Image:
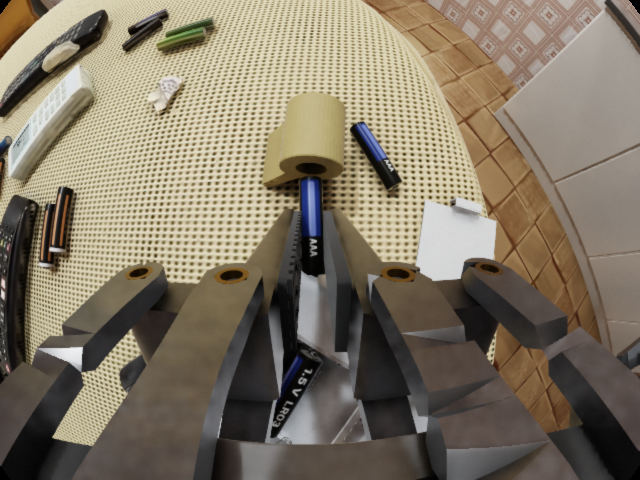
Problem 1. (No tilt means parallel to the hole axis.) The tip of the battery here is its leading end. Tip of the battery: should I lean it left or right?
Right.
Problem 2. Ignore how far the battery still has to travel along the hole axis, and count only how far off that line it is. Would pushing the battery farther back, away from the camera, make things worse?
Yes
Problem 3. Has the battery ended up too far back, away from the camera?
Yes
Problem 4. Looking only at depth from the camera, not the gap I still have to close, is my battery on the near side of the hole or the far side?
It's on the far side.
